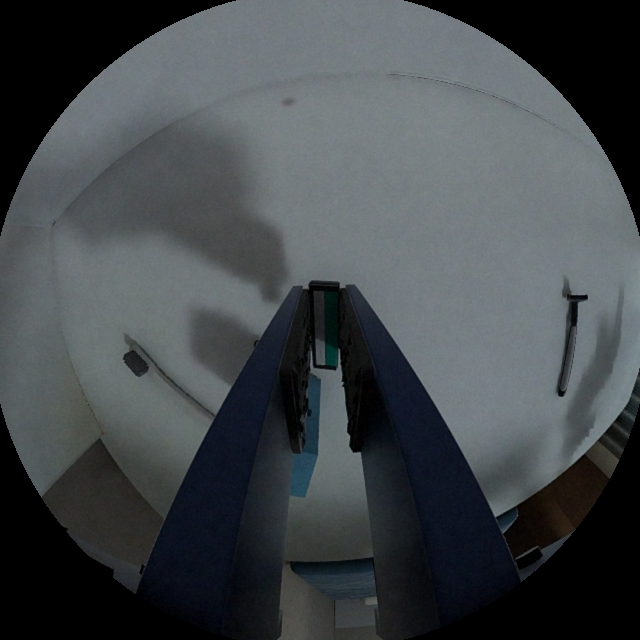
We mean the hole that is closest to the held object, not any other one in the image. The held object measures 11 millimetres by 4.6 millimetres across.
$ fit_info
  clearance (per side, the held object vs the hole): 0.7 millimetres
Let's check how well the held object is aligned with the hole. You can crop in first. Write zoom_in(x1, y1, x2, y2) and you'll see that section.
zoom_in(230, 240, 420, 430)
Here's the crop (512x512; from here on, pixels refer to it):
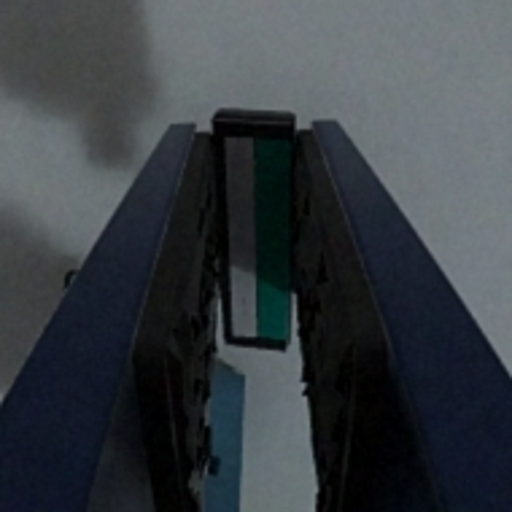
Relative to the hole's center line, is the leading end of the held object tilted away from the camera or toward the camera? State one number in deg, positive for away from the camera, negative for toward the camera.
+17
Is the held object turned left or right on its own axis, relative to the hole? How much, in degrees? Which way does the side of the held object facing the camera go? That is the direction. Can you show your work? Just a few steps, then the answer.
Across its leading end, its midline runs from (223, 337) to (290, 344)
Matched to the hole, that would run from (223, 340) to (291, 341)
So it's rolled about 9° left
Answer: left, 9 degrees
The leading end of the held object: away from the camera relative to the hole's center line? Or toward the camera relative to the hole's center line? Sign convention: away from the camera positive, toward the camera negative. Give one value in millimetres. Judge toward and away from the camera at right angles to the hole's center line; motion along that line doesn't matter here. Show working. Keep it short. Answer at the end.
Leading end at (257, 341), hole at (185, 460)
Gap along the axis ≈ 24.4 mm
Pushed straight in, it lands at (229, 460)
Its miss has a component of 8.7 px away from the camera
Scale that way ≈ 3.27 px/mm
Offset = 8.7 / 3.27 = 2.7 mm
Answer: +2.7
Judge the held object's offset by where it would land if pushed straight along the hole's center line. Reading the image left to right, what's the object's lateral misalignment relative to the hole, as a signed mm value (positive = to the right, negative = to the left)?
+7.6 mm
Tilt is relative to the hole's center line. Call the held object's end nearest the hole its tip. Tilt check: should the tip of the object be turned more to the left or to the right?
left
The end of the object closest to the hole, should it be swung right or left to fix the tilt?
It should be swung left.
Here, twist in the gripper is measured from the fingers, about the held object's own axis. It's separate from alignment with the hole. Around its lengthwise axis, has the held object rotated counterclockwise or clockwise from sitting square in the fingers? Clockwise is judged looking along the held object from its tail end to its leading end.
clockwise
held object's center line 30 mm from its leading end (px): (254, 172)
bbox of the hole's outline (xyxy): [150, 445, 220, 476]
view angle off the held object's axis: 49 degrees
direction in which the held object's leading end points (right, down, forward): [0.03, 0.87, 0.49]
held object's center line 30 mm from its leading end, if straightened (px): (296, 158)
